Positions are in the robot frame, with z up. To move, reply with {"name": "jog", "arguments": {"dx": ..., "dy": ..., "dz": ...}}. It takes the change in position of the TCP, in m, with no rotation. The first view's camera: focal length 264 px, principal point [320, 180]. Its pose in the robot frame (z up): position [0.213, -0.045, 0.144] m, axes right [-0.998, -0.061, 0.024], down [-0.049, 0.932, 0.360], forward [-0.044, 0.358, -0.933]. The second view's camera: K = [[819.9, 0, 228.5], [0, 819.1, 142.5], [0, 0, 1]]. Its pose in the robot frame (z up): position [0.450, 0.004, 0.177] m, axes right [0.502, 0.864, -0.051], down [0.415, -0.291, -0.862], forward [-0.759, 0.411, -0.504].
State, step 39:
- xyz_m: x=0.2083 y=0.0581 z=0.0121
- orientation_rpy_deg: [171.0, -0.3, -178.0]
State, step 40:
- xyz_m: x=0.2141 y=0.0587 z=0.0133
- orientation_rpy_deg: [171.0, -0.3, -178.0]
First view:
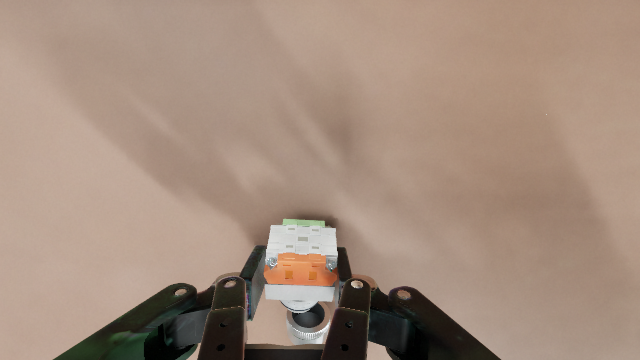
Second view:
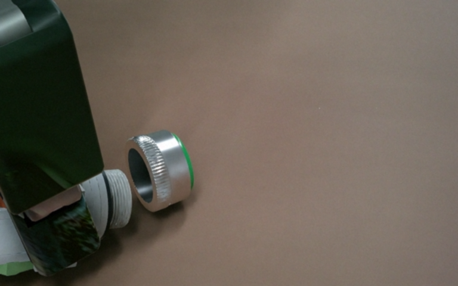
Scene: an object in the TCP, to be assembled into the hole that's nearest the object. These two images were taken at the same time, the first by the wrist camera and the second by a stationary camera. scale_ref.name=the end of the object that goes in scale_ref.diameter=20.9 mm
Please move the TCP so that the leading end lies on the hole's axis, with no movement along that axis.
{"name": "jog", "arguments": {"dx": -0.0065, "dy": 0.0000, "dz": 0.0021}}
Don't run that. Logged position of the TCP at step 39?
x=0.2083 y=0.0581 z=0.0121
